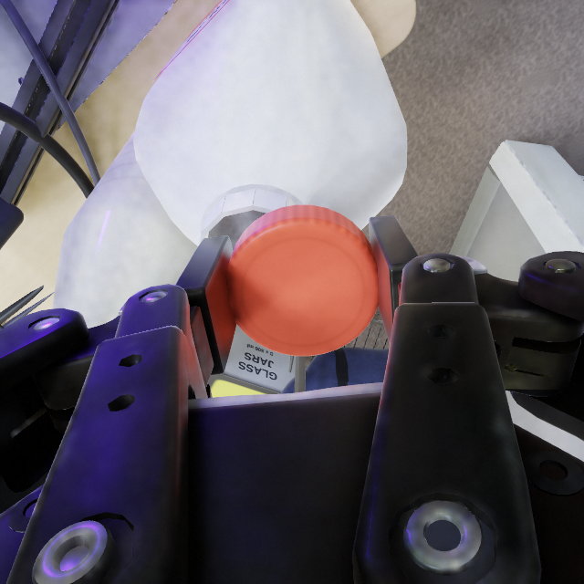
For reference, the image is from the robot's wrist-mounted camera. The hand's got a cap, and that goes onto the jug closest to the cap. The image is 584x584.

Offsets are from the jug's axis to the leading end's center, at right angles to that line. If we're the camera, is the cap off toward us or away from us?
toward us
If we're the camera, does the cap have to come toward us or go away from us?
away from us
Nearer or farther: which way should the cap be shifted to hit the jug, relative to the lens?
Farther
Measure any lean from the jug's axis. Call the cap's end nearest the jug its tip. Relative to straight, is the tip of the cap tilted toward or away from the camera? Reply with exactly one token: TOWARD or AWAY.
AWAY
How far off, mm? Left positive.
-13.3 mm
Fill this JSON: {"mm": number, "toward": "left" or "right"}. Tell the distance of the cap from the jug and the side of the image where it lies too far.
{"mm": 13.3, "toward": "right"}
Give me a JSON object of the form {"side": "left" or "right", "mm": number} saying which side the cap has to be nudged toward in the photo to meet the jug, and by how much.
{"side": "left", "mm": 13.3}
